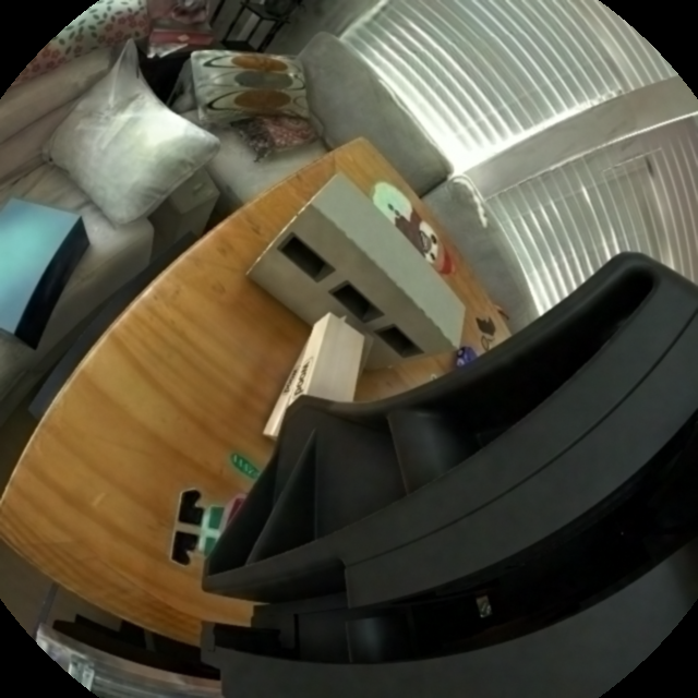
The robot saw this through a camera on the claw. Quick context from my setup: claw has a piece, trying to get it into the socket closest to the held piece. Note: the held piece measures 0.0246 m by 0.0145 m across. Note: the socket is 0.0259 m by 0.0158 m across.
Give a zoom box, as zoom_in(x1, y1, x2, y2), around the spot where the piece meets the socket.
zoom_in(260, 250, 460, 450)
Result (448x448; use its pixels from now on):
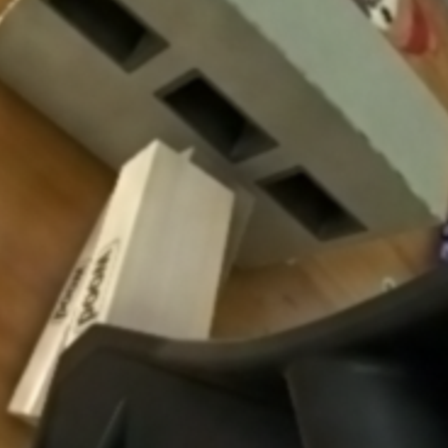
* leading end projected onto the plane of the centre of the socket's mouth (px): [209, 116]
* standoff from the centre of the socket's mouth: 21 mm
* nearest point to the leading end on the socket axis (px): [186, 181]

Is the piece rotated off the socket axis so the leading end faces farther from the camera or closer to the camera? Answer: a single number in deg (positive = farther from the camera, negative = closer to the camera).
9.1

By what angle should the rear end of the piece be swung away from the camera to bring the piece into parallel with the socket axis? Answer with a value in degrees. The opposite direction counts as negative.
9.1
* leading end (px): [179, 179]
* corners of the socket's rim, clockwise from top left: [161, 98], [199, 75], [270, 141], [230, 157]
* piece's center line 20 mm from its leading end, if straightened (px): [147, 246]
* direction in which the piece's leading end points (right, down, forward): [0.17, -0.77, 0.61]
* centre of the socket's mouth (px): [215, 119]

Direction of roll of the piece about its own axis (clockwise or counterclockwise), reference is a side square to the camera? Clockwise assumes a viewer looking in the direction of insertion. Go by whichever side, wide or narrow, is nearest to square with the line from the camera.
clockwise
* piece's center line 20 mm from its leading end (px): [162, 245]

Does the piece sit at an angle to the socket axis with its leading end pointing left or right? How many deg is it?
8.3° left
